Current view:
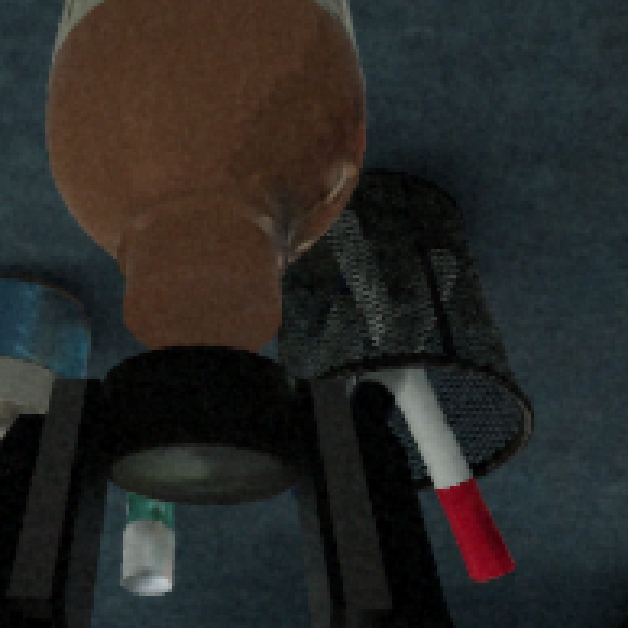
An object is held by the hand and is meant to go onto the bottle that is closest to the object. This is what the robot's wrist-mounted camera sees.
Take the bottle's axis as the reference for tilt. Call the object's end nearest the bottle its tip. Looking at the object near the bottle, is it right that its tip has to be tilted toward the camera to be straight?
No
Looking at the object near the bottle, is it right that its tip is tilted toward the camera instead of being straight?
Yes
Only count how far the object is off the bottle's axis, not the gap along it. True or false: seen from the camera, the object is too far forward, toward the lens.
False
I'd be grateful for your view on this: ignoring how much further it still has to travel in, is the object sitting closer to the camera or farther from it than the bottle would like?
farther
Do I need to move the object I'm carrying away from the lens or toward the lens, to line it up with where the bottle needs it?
I need to move it toward the lens.
